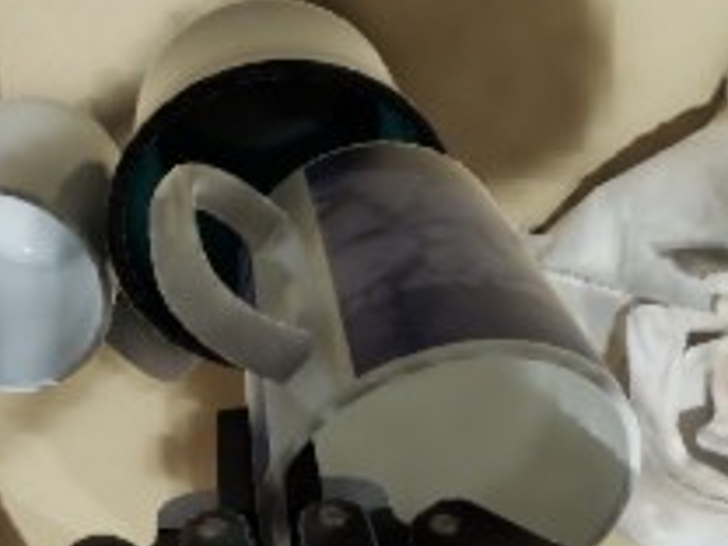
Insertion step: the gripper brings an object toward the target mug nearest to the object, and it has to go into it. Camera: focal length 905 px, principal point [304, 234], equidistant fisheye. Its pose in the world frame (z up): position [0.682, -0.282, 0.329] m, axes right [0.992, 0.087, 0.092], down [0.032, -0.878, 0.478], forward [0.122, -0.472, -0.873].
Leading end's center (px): [373, 267]
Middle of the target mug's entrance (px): [285, 234]
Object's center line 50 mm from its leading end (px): [412, 376]
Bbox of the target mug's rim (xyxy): [120, 79, 446, 364]
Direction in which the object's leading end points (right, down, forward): [-0.11, -0.47, 0.88]
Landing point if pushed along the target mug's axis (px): [364, 238]

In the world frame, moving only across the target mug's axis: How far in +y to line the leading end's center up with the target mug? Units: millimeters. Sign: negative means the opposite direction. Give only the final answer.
1

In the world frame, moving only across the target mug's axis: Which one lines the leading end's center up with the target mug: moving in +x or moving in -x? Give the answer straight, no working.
-x

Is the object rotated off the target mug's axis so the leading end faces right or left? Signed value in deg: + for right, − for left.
-1

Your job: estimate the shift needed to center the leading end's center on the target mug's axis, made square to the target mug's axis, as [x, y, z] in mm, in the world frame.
[-23.2, 0.6, 0.0]

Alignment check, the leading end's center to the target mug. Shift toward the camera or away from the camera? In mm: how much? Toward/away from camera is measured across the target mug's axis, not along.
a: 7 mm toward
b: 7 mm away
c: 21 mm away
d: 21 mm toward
a

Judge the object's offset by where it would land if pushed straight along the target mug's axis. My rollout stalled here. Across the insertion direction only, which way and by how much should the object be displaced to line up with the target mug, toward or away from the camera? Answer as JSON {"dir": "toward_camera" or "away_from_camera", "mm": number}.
{"dir": "toward_camera", "mm": 7}

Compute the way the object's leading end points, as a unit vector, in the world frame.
[-0.02, -0.01, -1.00]

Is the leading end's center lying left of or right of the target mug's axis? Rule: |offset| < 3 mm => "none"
Right

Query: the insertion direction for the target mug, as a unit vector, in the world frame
[0.00, 0.00, -1.00]
